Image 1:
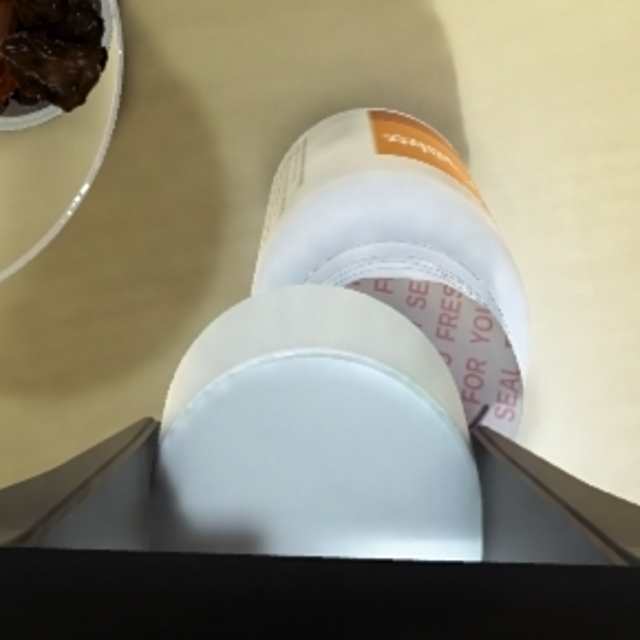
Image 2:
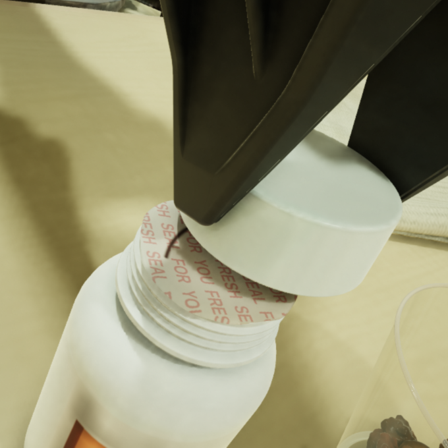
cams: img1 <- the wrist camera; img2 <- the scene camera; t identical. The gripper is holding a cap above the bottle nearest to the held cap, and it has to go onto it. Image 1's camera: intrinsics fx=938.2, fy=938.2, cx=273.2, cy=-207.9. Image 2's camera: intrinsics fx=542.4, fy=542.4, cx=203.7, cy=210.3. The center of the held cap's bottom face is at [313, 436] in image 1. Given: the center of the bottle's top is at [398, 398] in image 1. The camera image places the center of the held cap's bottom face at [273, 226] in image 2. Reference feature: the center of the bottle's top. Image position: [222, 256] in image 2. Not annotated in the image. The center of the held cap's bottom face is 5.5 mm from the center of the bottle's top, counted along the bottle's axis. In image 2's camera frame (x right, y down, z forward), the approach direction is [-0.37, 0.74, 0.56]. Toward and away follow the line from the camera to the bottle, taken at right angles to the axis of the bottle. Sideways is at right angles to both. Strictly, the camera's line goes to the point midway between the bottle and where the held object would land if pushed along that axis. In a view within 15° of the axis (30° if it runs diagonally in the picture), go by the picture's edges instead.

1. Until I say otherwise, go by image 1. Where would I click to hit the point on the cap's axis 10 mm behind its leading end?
[314, 485]
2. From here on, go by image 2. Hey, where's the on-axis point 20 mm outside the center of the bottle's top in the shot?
[263, 184]
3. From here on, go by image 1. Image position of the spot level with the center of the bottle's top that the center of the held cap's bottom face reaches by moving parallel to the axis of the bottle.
[314, 415]
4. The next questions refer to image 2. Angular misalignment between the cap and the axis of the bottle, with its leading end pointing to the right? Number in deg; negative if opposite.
+5
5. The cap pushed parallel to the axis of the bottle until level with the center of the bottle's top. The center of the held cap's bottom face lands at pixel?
[262, 244]
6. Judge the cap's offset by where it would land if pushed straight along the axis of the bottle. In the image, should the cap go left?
Yes
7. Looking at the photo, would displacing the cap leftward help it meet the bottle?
Yes
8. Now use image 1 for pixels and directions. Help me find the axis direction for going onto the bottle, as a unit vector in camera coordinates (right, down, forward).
[0.06, 0.11, 0.99]
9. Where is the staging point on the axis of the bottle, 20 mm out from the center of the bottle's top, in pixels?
[409, 478]
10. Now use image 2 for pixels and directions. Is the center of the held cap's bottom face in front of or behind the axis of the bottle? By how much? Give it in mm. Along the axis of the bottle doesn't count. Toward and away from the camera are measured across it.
11.6 mm behind
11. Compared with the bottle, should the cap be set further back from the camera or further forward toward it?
Further forward
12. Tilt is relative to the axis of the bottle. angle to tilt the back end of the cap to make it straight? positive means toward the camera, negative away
+2°
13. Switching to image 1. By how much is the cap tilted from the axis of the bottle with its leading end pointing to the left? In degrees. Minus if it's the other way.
+1
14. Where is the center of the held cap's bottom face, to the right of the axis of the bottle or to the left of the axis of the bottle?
Left
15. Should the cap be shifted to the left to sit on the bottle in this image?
No
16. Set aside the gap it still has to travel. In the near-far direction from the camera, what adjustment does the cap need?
Move it nearer the camera.
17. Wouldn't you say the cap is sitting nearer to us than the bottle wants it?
No
